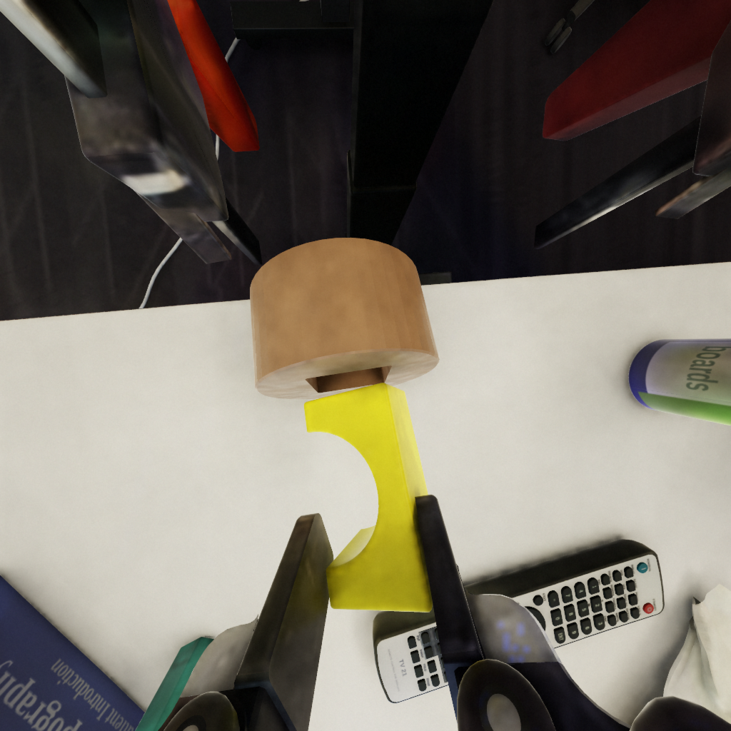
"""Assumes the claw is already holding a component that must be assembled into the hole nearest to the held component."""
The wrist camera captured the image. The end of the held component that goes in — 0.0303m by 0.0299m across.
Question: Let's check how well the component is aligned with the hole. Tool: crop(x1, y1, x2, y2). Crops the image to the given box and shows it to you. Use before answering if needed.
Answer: crop(70, 300, 500, 730)
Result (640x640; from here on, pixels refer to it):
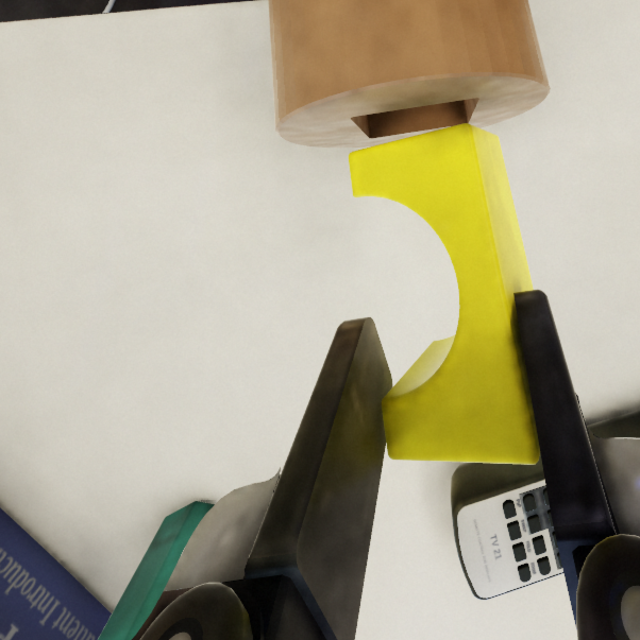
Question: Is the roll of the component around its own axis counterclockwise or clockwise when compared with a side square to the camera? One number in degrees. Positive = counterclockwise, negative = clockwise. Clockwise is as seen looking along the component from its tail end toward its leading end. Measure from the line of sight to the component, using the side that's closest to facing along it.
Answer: +21
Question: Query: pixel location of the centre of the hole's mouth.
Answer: (417, 120)
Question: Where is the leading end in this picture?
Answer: (429, 141)
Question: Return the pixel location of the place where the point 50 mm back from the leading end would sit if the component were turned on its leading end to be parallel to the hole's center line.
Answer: (465, 367)
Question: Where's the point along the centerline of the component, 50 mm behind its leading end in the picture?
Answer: (468, 365)
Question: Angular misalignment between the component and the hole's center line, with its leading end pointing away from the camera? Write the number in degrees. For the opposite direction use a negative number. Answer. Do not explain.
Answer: -1
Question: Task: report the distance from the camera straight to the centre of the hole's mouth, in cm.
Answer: 11.0 cm
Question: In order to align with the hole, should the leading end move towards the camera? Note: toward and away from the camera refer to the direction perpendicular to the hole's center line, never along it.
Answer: No
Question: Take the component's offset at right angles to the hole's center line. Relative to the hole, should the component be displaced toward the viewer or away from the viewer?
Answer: Away from the viewer
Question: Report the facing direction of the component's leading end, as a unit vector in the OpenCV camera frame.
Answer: [-0.18, -0.95, 0.24]
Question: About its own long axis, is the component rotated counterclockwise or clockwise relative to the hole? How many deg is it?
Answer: Counterclockwise, 22°
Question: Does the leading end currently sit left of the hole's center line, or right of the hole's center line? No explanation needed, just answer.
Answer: Right
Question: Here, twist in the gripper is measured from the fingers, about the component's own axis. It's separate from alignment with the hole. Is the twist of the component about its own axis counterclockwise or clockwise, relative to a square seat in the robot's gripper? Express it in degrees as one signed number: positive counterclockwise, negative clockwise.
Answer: +12
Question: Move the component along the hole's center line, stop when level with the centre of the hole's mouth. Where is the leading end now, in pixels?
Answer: (424, 109)
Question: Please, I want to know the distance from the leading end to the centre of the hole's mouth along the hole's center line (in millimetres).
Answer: 8 mm
